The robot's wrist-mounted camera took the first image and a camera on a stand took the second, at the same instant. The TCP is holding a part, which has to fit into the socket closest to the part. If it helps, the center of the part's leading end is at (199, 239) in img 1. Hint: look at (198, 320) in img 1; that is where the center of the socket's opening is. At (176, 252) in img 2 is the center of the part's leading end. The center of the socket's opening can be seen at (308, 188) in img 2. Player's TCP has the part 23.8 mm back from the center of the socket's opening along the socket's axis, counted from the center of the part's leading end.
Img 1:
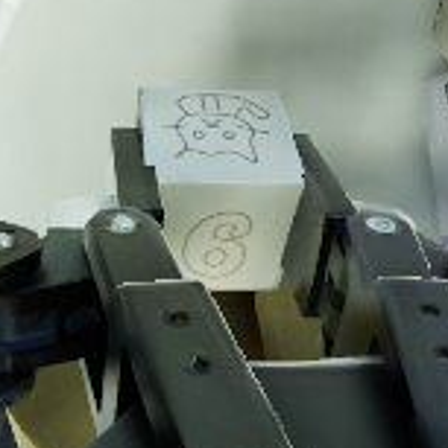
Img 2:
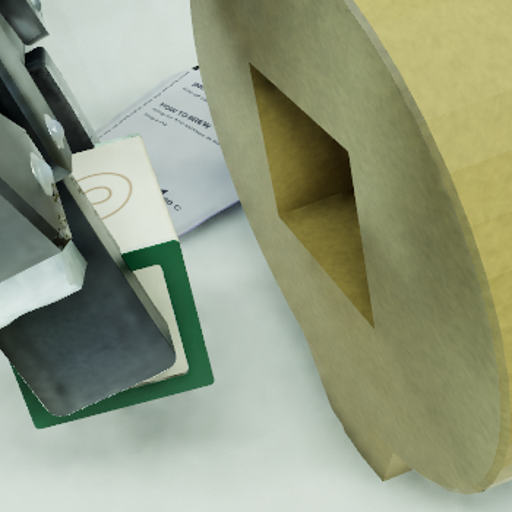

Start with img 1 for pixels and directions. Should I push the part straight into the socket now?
No. Swing the part's rear end 8° left, pivoting on its leading end. Shift the part 3.6 mm toward the camera. Then guide it straight in.
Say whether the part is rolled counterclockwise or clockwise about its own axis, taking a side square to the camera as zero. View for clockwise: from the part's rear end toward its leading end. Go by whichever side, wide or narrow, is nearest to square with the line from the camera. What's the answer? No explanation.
counterclockwise
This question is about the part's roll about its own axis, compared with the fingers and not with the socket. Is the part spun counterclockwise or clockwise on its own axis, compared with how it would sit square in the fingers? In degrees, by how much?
clockwise, 1°
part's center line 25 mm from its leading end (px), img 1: (215, 150)
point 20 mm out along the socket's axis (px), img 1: (198, 263)
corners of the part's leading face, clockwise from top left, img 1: (128, 191), (256, 194), (277, 291), (133, 290)
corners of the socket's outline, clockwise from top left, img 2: (248, 61), (348, 151), (374, 330), (278, 216)
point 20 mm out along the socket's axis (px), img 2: (195, 230)
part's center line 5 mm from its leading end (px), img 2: (147, 260)
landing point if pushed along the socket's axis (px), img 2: (308, 203)
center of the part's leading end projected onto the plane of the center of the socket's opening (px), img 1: (200, 308)
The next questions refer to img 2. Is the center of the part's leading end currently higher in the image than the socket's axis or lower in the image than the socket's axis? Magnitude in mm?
lower, 2.2 mm
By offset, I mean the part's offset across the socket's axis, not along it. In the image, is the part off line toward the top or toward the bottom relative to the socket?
Toward the bottom
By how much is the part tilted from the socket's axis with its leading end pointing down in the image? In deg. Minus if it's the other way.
5
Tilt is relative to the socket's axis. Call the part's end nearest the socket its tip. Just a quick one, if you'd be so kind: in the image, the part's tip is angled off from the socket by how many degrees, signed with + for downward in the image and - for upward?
+5°
